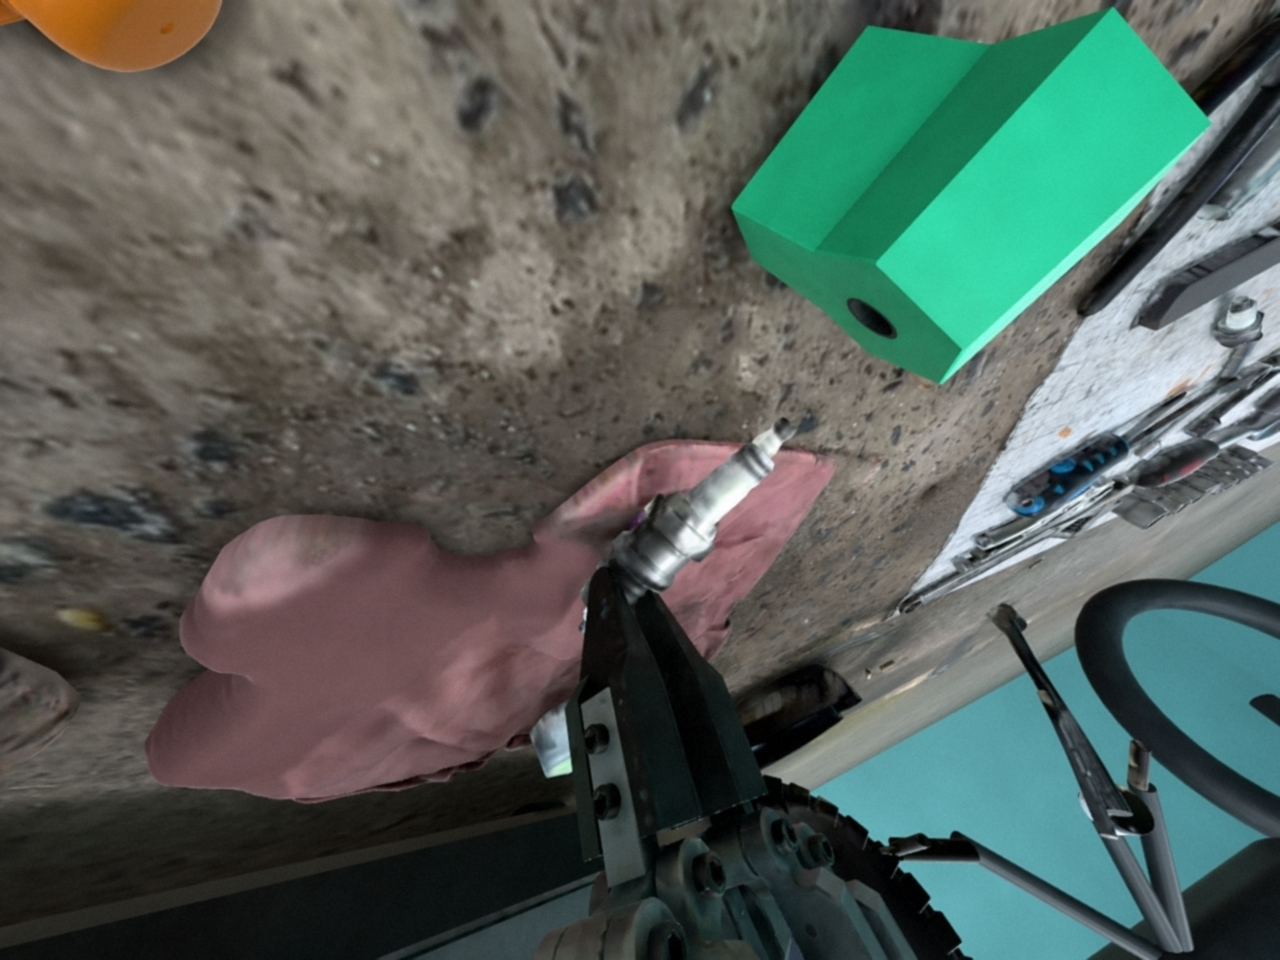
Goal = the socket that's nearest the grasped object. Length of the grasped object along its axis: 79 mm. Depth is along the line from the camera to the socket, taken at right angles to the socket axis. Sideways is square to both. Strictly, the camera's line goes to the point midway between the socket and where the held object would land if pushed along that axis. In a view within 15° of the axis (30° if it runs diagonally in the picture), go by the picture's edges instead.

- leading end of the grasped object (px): (788, 423)
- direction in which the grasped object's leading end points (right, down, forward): [0.69, -0.71, -0.12]
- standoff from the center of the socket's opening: 33.4 mm
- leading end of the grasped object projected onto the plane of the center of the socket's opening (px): (889, 321)
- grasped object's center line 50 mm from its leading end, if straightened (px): (669, 543)
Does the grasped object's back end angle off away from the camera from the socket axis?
no
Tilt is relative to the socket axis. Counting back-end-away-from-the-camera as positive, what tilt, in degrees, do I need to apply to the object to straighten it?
11 degrees
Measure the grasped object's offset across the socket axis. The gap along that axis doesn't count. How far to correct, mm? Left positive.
3.9 mm
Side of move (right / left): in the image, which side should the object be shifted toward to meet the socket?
Left
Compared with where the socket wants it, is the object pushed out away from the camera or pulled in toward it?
Pulled in
